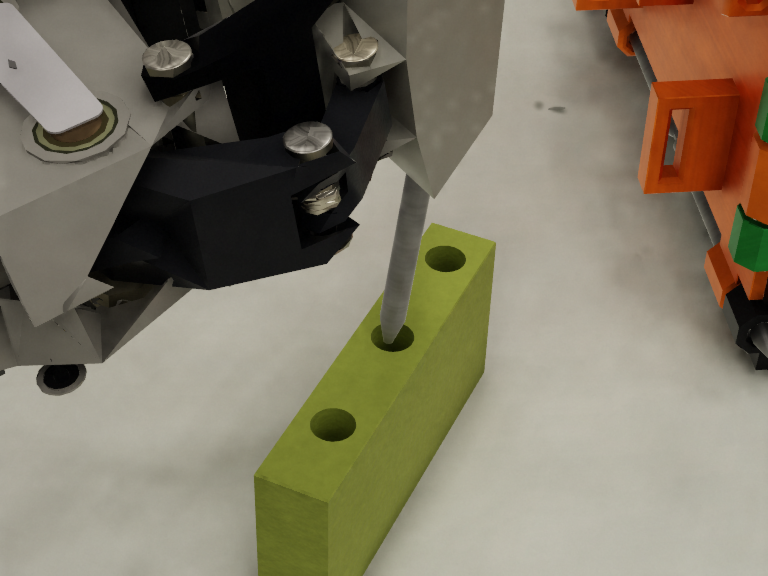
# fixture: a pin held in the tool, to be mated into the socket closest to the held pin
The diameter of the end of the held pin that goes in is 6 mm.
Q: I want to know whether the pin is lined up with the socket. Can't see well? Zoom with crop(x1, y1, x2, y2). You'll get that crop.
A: crop(290, 240, 470, 420)
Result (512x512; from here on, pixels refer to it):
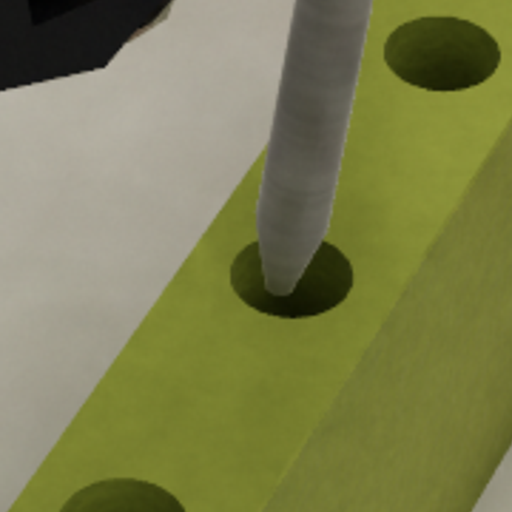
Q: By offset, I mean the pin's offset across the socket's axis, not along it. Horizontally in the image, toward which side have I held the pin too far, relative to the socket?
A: The left.
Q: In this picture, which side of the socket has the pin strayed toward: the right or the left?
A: It has strayed toward the left.
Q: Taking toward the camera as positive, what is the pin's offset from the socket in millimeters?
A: 7.9 mm
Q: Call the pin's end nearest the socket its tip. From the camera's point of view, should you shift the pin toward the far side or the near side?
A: The far side
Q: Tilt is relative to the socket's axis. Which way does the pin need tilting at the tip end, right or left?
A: Right
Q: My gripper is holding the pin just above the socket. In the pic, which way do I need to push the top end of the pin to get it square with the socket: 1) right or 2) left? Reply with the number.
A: 2
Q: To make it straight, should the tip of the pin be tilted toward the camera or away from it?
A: The tip should be tilted 6° away from the camera.
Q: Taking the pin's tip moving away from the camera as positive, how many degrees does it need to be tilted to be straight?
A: 6°
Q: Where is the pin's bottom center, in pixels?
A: [278, 290]
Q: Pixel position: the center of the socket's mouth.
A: [291, 275]
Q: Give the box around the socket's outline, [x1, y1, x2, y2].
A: [230, 233, 353, 318]
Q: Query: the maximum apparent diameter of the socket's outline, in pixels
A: 124 px
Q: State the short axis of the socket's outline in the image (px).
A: 84 px
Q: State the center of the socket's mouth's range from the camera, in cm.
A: 37.7 cm
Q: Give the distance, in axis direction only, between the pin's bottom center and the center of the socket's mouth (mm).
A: 5.7 mm
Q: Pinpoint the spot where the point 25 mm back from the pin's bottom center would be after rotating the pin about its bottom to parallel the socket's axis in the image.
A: [286, 54]
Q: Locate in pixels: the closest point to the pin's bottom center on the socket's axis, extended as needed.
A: [293, 224]
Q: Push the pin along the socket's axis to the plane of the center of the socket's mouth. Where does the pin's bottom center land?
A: [276, 341]
